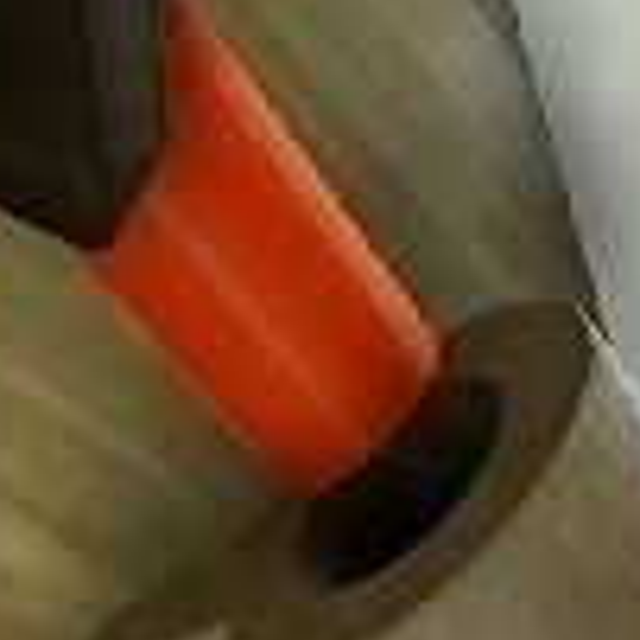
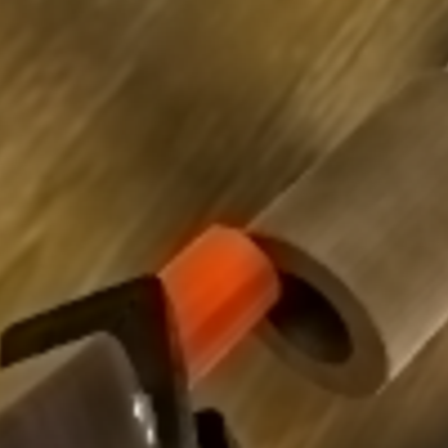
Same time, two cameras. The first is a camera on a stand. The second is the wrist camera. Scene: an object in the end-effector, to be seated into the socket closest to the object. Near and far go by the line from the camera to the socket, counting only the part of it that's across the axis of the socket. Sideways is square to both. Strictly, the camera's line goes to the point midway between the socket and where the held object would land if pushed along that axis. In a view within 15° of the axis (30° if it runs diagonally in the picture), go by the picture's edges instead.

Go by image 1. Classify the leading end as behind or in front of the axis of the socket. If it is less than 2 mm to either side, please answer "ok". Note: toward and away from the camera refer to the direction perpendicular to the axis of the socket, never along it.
behind
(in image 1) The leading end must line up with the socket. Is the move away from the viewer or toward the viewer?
toward
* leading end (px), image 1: [359, 416]
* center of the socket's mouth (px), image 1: [393, 482]
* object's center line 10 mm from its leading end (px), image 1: [254, 288]
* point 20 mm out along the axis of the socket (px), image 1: [139, 178]
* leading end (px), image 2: [243, 264]
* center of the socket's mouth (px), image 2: [303, 318]
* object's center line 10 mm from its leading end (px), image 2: [196, 308]
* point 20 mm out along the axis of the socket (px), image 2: [211, 411]
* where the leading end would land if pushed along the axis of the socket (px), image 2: [243, 264]
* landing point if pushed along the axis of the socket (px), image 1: [360, 418]
